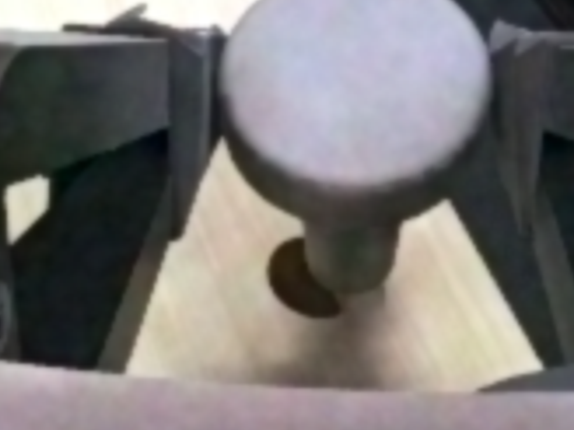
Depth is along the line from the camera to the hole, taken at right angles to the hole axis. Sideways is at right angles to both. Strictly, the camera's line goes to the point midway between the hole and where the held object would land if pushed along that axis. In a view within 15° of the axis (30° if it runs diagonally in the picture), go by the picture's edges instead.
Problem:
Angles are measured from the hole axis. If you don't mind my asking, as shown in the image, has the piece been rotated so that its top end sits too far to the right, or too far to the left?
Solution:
Its top end sits 11° too far to the left.
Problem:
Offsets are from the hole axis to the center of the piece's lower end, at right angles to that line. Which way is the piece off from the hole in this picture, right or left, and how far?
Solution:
Right, 3.7 mm
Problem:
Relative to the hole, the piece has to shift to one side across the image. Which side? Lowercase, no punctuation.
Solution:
left
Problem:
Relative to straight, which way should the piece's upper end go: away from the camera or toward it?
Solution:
Its upper end should go away from the camera.
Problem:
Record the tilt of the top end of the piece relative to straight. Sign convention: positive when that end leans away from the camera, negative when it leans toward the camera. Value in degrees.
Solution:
-13°
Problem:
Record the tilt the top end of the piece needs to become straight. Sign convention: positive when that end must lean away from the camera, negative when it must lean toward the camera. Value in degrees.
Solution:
13°
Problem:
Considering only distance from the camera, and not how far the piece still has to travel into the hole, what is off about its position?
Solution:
It is too far from the camera
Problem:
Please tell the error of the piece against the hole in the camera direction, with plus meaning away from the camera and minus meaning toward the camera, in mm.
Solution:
+4.7 mm
